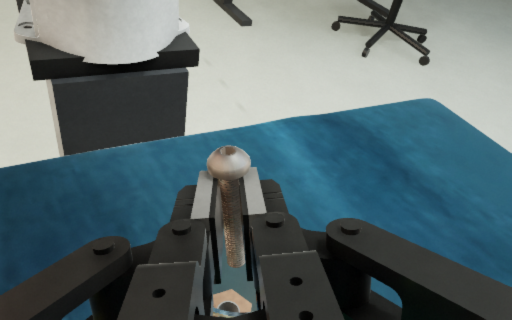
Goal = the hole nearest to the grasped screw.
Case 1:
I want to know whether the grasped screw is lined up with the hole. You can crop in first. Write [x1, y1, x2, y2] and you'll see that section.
[150, 150, 320, 320]
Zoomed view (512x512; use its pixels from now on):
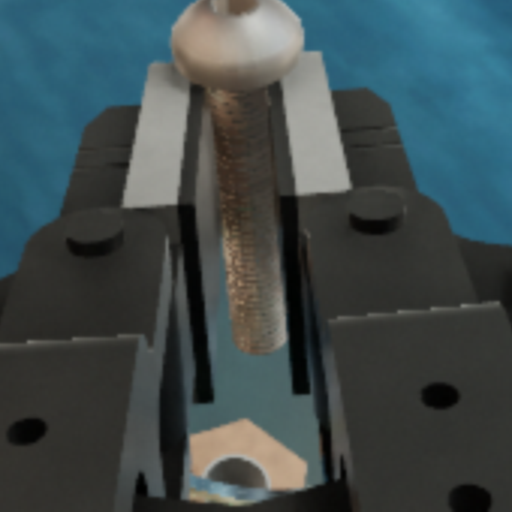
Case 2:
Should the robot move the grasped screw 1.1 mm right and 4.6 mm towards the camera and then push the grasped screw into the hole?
Not yet. Swing the grasped screw's tail end 11° right and 3° towards the camera, pivoting on its lower end. Then make that move, and guide it straight in.
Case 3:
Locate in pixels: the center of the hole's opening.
[236, 486]
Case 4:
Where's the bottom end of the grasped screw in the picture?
[261, 337]
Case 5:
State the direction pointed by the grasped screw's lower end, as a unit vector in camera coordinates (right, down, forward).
[0.03, 0.82, 0.58]
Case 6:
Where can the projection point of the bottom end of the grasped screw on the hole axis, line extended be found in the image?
[262, 367]
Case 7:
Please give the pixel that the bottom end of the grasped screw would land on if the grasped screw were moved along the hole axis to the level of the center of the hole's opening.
[235, 456]
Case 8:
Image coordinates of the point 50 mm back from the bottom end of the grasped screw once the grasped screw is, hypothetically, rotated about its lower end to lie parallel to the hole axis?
[321, 63]
